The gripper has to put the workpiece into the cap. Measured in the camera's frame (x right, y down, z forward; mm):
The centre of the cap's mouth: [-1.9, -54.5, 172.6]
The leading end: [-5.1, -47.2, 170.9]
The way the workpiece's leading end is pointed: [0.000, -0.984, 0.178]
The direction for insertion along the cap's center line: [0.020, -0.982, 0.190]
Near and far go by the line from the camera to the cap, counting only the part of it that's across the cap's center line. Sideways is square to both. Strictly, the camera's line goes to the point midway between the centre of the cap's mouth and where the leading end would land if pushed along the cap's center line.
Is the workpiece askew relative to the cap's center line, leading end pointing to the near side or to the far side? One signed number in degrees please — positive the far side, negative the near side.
-1
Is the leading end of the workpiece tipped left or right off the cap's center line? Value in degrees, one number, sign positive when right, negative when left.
-1
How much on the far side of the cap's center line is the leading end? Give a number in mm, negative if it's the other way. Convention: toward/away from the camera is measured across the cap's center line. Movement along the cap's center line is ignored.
-0.2
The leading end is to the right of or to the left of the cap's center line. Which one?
left
